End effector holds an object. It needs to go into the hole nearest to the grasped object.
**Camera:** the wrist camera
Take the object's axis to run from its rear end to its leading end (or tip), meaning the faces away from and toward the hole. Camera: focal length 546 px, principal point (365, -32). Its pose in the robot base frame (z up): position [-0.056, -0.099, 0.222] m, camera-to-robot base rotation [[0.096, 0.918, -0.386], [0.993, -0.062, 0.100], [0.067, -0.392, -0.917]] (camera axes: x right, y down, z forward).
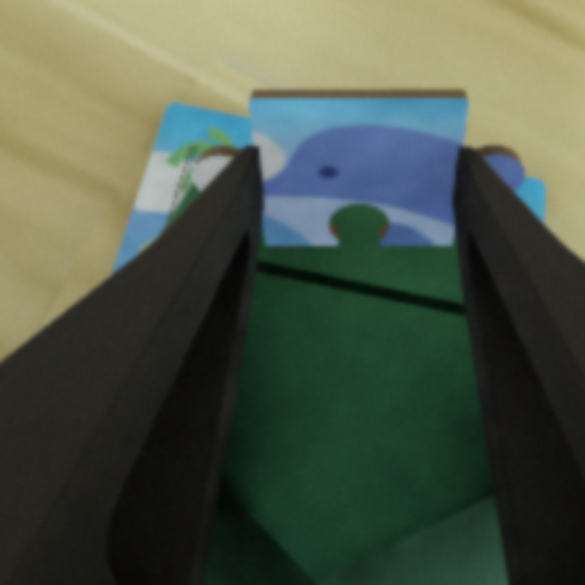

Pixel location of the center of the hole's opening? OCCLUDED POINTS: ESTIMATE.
(347, 285)

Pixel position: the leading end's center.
(359, 240)

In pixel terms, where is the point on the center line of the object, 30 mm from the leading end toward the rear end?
(359, 133)

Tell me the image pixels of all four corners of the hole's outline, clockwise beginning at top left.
(206, 249), (490, 309), (493, 321), (201, 260)

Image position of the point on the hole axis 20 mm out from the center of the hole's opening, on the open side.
(365, 206)

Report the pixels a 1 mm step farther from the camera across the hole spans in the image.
3.3

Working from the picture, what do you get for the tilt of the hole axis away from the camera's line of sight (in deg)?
50.2 deg

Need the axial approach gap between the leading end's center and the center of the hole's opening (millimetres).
14 mm

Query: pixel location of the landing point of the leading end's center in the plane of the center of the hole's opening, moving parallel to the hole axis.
(346, 296)

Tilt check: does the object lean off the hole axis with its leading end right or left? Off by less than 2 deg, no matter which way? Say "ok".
Right

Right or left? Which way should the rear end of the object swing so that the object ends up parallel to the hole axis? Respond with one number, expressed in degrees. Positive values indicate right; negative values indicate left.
8.5

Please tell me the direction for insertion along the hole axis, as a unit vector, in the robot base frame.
[0.80, -0.24, -0.55]

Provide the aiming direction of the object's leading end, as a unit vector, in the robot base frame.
[0.65, -0.02, -0.76]

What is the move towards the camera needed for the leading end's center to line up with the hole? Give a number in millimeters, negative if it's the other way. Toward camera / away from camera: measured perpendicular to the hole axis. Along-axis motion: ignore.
-3

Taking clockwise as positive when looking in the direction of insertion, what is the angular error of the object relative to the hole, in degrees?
-4.7°

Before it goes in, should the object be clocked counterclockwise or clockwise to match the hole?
clockwise

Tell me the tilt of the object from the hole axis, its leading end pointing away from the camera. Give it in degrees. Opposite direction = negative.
17.4
